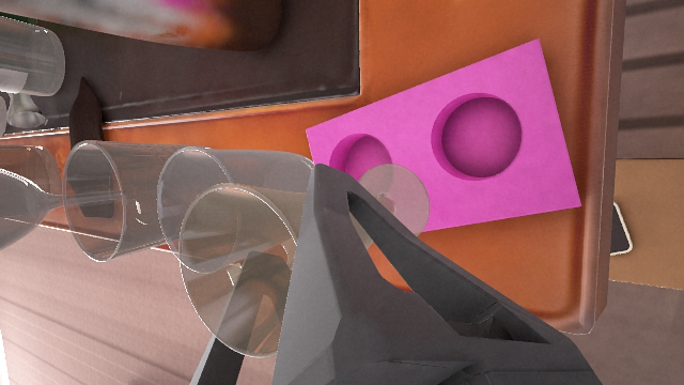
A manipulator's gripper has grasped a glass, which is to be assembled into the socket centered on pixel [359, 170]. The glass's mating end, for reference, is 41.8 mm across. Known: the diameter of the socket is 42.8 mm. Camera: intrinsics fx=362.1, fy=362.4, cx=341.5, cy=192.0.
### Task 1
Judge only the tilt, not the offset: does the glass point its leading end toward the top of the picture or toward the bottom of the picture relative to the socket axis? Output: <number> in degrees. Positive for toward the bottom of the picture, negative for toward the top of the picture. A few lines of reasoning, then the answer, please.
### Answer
Leading end at [390, 204]
50 mm back along its center line: [339, 223]
If it were straight, that would be at [339, 223]
The difference has a component of 0.4 px toward the bottom of the picture
At about 2.55 px/mm, that's 0.4 / 2.55 = 0.2 mm
Its rear end leans asin(0.2 / 50) = 0° that way
So: 0
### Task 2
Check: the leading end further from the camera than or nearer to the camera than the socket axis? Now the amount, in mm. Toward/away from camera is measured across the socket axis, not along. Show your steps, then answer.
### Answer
Leading end at [390, 204], socket at [359, 170]
Gap along the axis ≈ 18.9 mm
Pushed straight in, it lands at [404, 199]
Its miss has a component of 37.0 px nearer to the camera
Scale that way ≈ 1.59 px/mm
Offset = 37.0 / 1.59 = 23.3 mm
So: nearer, 23.3 mm
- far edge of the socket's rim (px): [329, 177]
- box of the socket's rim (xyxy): [328, 133, 393, 206]
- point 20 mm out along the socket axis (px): [341, 172]
